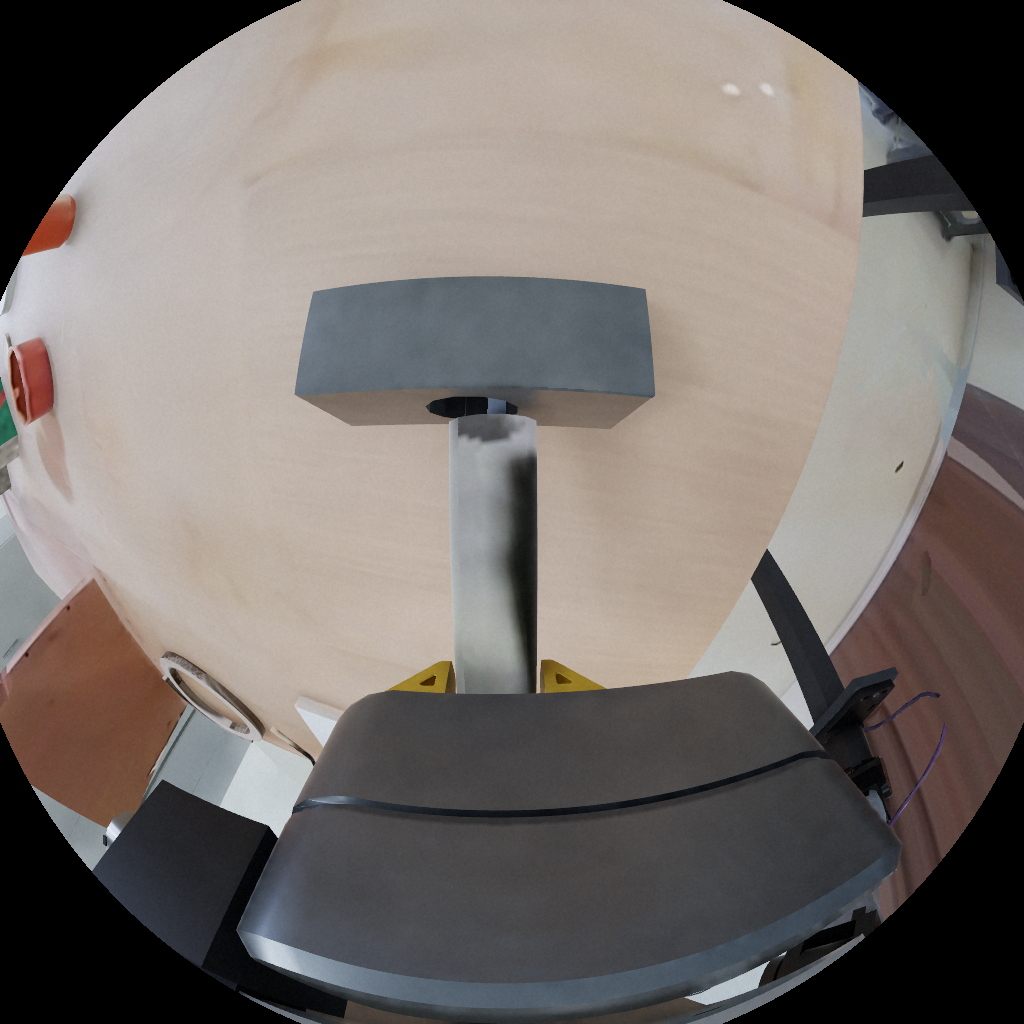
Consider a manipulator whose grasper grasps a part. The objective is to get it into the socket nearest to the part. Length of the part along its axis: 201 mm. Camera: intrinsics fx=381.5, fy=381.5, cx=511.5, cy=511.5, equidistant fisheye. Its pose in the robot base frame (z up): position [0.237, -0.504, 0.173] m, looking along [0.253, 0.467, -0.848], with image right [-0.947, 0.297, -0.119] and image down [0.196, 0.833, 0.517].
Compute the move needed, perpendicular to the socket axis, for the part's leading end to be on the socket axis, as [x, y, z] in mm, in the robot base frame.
[6.2, -2.0, 0.5]

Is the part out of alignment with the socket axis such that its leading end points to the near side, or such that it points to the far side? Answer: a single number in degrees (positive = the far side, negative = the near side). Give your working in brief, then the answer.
If it were straight, the part would be seen about 77° from end-on
It's seen about 79° from end-on
Its rear end leans 79 - 77 = 2° to the far side, so its leading end points to the near side
Answer: -2

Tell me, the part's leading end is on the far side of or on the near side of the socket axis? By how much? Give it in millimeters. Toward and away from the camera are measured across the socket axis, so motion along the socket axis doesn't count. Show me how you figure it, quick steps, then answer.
Leading end at (493, 422), socket at (472, 409)
Gap along the axis ≈ 4.1 mm
Pushed straight in, it lands at (493, 409)
Its miss has a component of 0.6 px to the near side
Scale that way ≈ 0.83 px/mm
Offset = 0.6 / 0.83 = 0.7 mm
Answer: 0.7 mm to the near side

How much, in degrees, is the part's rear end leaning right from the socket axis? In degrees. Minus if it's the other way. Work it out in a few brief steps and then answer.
Leading end at (493, 422)
50 mm back along its center line: (491, 584)
If it were straight, that would be at (489, 585)
The difference has a component of 2.6 px right
At about 3.25 px/mm, that's 2.6 / 3.25 = 0.8 mm
Its rear end leans asin(0.8 / 50) = 1° that way, so its leading end points left
Answer: 1

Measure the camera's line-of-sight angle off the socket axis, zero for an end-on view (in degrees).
75

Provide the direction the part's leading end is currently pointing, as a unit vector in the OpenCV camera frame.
[0.01, -1.00, -0.04]

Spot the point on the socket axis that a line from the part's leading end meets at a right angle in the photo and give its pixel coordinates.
(471, 422)

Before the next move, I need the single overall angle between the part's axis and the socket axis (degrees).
2
